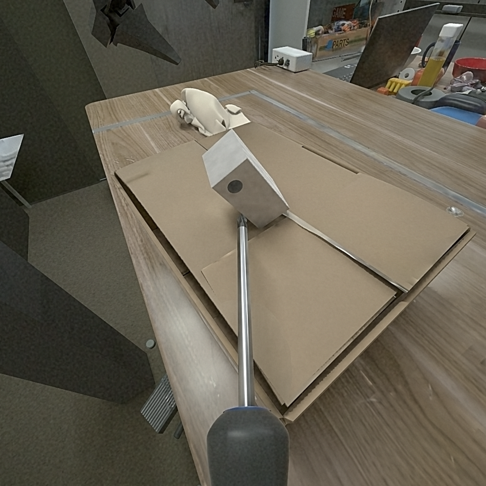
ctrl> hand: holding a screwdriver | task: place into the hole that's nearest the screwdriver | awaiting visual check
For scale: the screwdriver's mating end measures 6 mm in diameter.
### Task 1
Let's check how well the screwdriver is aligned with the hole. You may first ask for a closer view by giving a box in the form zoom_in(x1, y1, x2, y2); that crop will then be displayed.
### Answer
zoom_in(200, 150, 300, 250)
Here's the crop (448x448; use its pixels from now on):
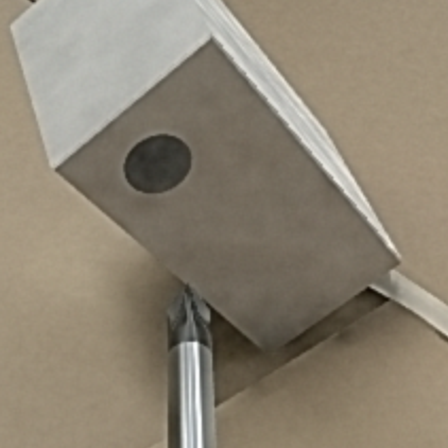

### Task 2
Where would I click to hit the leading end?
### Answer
[187, 287]

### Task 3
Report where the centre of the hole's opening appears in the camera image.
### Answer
[158, 164]

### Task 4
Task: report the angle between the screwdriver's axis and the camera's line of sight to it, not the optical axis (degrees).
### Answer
42

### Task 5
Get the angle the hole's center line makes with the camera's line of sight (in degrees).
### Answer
38

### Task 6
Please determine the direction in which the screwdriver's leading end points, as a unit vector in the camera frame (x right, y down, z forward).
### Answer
[-0.02, -0.75, 0.66]

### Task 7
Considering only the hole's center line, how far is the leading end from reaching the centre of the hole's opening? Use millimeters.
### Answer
19.7 mm

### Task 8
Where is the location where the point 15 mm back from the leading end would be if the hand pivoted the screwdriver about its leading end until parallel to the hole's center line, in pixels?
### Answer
[215, 361]

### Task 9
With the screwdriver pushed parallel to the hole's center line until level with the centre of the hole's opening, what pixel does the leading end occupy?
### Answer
[155, 204]

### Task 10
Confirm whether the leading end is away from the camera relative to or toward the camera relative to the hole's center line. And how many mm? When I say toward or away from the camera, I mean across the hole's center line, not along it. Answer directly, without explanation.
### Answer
6.8 mm away

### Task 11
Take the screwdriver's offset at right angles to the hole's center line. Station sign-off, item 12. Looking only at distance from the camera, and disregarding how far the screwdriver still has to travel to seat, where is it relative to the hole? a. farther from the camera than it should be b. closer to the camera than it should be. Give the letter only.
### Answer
a

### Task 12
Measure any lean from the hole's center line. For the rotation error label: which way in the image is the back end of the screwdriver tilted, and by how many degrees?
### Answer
Left, 13°

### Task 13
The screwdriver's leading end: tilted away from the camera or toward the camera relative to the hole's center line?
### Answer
Away

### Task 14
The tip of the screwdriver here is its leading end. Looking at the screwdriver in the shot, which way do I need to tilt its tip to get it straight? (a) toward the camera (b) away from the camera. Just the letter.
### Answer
a

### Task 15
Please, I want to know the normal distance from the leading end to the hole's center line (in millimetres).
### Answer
7.3
